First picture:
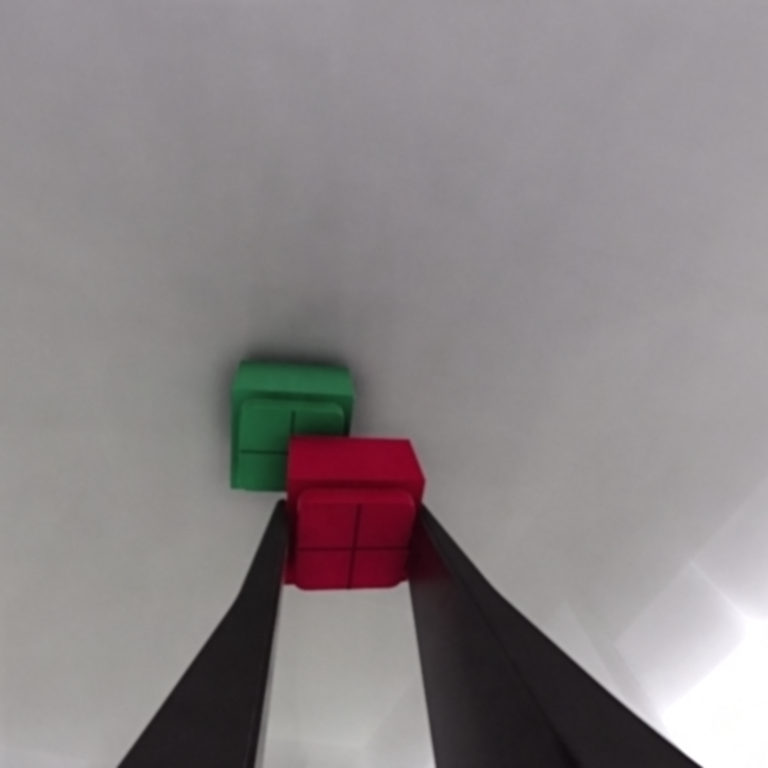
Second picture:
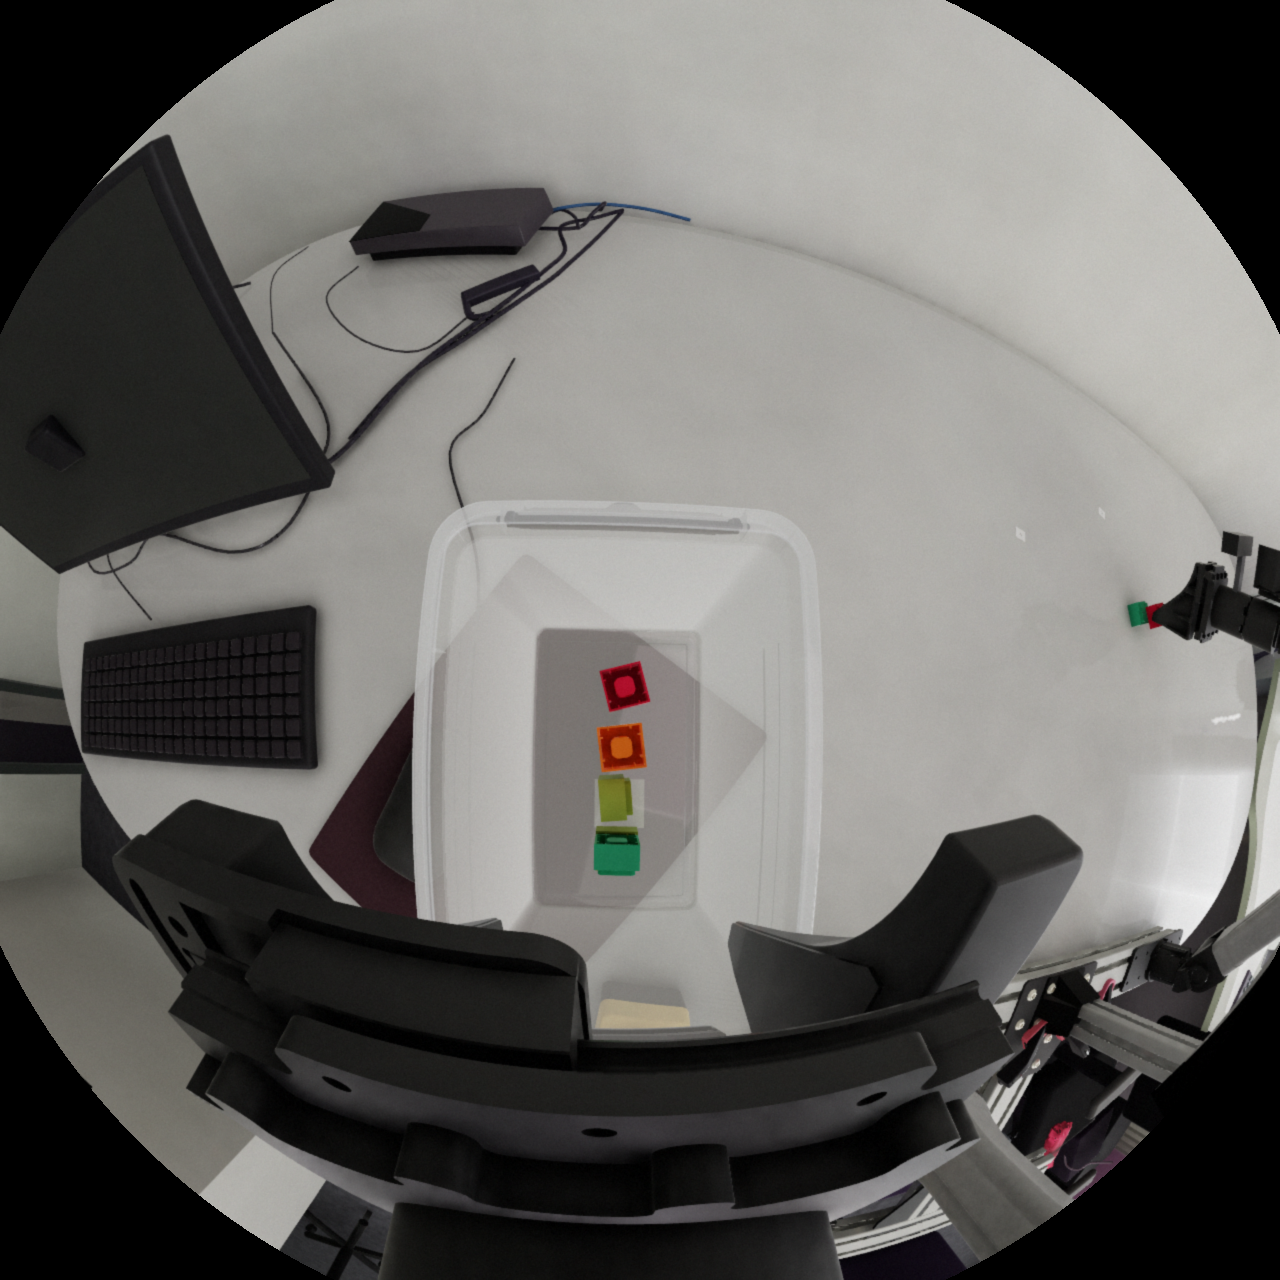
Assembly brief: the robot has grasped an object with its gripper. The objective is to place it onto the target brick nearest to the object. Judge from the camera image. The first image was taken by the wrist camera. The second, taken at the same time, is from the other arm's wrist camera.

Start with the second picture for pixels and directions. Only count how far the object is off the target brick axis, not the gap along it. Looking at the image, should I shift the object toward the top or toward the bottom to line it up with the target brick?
Shift it toward the top of the image.
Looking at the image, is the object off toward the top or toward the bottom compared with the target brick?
It's off toward the bottom of the image.
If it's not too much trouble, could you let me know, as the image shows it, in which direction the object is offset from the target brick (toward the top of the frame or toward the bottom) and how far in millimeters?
Toward the bottom of the frame, 10 mm
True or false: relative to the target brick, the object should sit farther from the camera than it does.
False
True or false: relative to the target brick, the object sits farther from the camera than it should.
True
